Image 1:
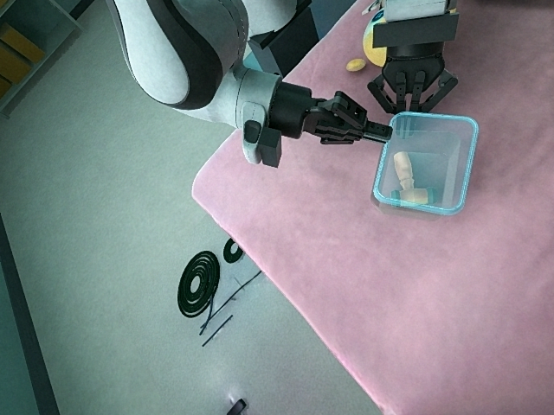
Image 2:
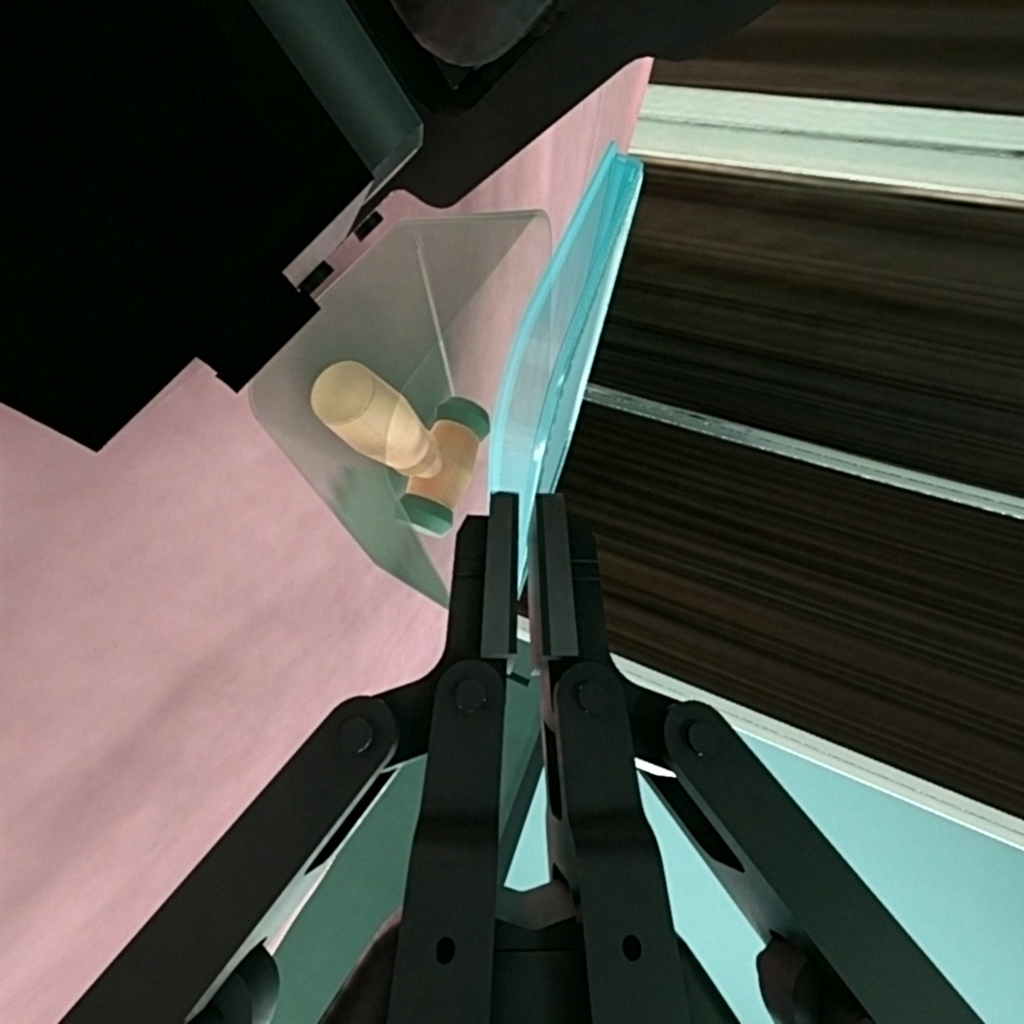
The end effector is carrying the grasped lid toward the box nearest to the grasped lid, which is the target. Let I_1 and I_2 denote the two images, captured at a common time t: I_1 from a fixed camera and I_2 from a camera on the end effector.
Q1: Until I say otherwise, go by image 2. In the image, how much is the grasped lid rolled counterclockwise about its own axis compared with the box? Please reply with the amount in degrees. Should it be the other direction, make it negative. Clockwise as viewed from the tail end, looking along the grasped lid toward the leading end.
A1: -2.1

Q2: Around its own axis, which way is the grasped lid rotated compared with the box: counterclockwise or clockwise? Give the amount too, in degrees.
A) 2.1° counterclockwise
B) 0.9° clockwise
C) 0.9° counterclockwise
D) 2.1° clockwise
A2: D

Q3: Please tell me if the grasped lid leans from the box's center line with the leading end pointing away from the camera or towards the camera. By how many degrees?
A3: towards, 8.3°
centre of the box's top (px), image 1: [414, 169]
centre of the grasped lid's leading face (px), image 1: [424, 161]
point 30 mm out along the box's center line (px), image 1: [415, 159]
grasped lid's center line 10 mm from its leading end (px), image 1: [425, 158]
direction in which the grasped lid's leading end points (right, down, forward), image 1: [0.32, 0.23, 0.92]
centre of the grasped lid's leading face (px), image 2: [539, 425]
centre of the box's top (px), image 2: [498, 452]
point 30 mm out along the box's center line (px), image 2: [573, 475]
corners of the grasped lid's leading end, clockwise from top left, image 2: [621, 119], [552, 438], [485, 625], [490, 377]
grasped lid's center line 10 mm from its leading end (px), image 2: [565, 432]
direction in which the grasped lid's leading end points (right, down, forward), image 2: [-0.95, -0.29, 0.11]
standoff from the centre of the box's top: 1.23 cm
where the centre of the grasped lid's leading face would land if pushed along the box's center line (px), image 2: [508, 416]
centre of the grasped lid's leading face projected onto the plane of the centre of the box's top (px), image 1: [423, 165]

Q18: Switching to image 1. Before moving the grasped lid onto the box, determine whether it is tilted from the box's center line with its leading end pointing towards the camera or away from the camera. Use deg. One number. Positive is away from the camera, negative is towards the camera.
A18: 6.6

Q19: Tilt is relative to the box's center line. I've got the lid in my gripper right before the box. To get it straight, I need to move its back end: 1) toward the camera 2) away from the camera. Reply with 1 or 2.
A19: 2
